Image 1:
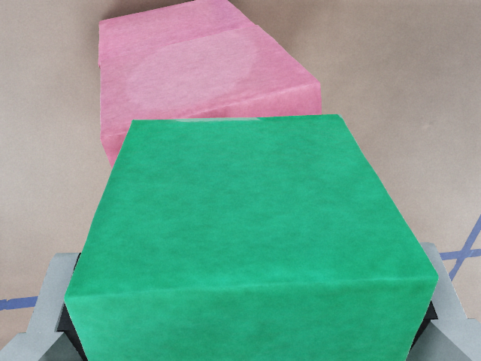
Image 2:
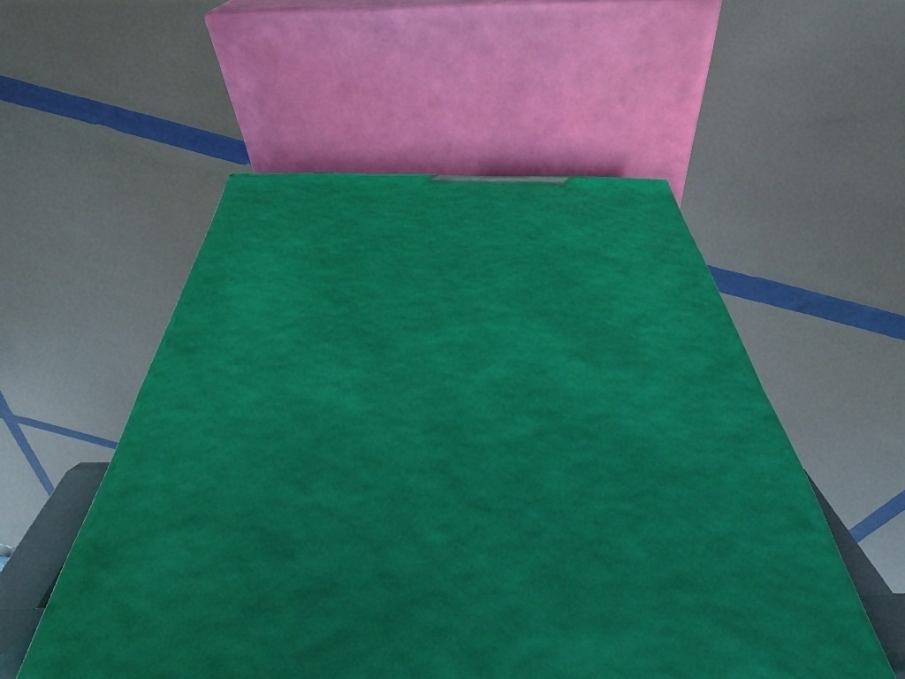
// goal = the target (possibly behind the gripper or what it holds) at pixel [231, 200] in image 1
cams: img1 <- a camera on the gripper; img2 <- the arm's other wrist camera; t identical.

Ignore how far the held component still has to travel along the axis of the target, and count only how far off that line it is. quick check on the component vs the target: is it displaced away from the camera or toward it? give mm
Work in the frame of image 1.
toward the camera, 7.9 mm
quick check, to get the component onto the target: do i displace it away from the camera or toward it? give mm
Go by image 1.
away from the camera, 7.9 mm
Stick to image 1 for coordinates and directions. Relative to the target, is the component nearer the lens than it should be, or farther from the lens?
Nearer
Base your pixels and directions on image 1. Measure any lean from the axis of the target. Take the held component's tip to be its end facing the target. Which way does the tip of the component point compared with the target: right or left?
Right
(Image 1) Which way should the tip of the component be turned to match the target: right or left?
Left
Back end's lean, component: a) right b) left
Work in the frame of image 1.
b
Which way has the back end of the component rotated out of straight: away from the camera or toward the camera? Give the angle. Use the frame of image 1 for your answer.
Toward the camera, 5°
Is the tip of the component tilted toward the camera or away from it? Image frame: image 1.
away
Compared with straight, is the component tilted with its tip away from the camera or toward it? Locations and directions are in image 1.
It's tilted with its tip away from the camera.
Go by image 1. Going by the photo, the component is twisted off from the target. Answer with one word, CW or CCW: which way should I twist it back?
CCW
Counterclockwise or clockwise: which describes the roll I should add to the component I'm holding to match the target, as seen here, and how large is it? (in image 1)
Counterclockwise, 7°.
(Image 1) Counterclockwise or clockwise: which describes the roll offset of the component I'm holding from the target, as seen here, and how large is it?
Clockwise, 7°.
